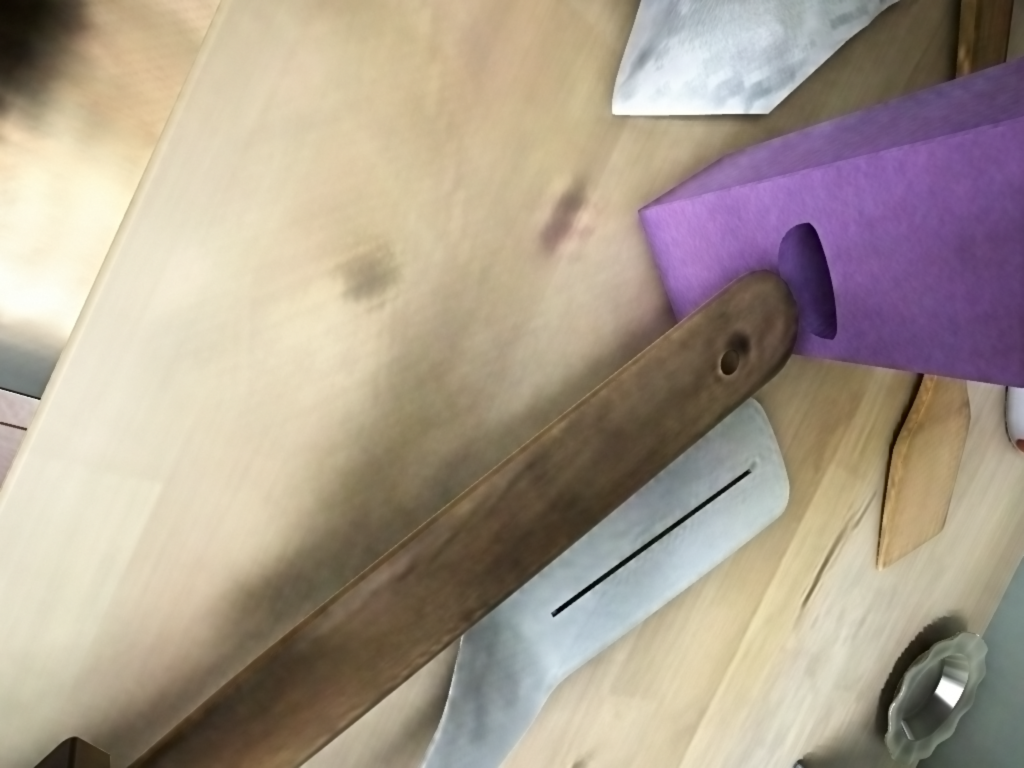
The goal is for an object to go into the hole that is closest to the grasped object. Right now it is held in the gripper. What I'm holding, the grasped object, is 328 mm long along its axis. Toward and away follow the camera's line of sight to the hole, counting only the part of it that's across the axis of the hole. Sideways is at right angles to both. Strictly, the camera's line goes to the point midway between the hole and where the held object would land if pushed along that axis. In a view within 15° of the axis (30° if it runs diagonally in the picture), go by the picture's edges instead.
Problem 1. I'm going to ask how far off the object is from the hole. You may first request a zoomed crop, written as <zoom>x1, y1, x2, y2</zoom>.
<zoom>440, 120, 1010, 690</zoom>
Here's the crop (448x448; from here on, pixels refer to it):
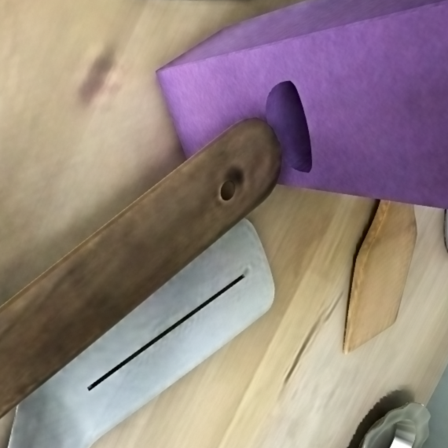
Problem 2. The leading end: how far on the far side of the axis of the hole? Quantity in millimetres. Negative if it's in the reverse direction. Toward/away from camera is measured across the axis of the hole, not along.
9.3
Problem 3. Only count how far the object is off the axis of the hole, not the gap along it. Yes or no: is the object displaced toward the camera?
No
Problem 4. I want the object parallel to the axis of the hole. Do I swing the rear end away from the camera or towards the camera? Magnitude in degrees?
Away, 1.1°
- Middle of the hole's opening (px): (287, 129)
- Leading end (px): (265, 146)
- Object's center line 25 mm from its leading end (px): (211, 189)
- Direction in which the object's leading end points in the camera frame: [0.79, -0.56, 0.24]
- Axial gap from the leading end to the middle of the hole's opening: 0.9 mm
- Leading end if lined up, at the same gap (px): (285, 130)
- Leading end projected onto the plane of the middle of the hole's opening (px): (267, 144)
